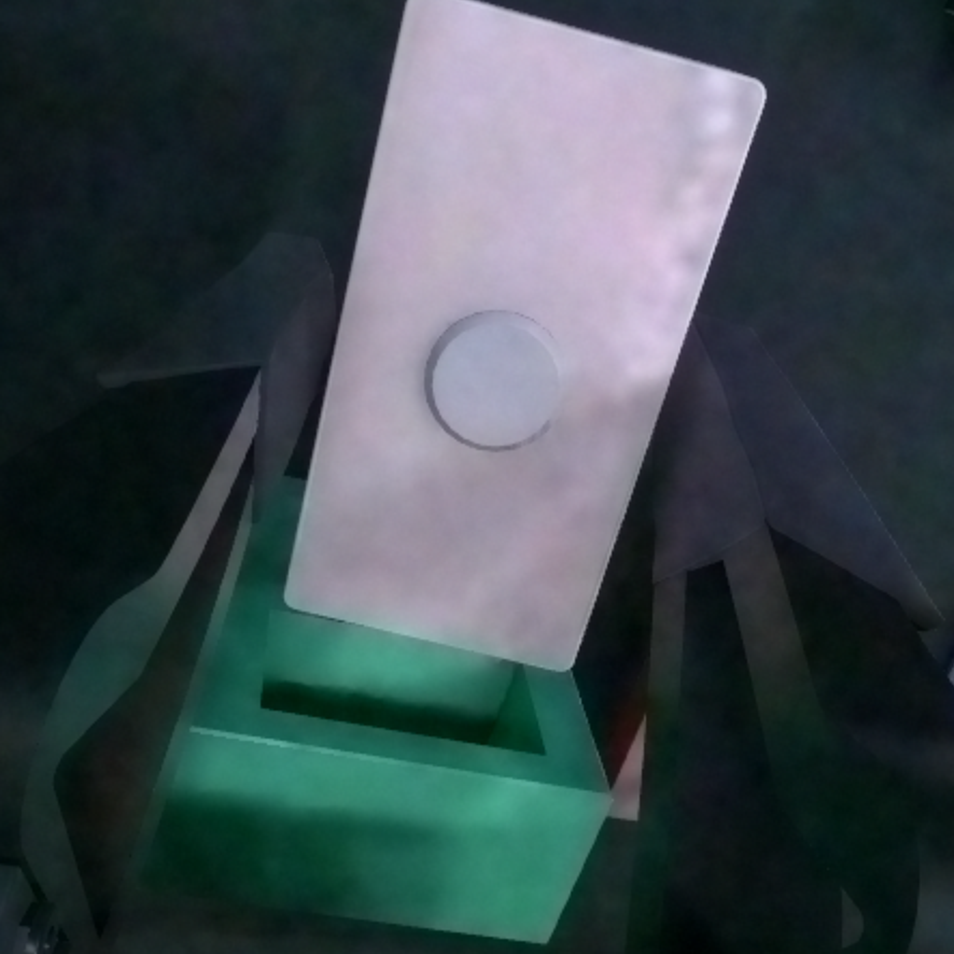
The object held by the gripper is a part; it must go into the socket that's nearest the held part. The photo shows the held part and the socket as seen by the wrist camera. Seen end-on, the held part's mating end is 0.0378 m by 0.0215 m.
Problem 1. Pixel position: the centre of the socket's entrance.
(402, 679)
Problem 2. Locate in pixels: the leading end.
(429, 603)
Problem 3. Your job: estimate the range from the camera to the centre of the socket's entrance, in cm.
16.6 cm
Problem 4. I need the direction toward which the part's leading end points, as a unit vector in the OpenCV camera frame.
[-0.23, 0.84, 0.48]
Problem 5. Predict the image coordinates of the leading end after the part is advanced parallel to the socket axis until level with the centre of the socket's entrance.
(393, 719)
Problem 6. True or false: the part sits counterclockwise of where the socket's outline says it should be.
False.
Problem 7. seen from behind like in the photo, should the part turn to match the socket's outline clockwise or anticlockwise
anticlockwise
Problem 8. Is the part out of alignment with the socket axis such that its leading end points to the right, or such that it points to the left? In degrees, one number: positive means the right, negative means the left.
1
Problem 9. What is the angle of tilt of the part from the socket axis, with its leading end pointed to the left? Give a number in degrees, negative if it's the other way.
-1
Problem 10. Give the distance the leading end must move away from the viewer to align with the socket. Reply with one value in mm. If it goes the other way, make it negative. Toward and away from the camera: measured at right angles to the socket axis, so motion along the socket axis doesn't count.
11
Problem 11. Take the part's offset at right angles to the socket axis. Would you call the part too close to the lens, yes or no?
Yes
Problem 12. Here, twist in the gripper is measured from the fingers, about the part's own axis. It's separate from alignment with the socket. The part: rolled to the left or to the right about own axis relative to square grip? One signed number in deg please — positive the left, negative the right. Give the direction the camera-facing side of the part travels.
5
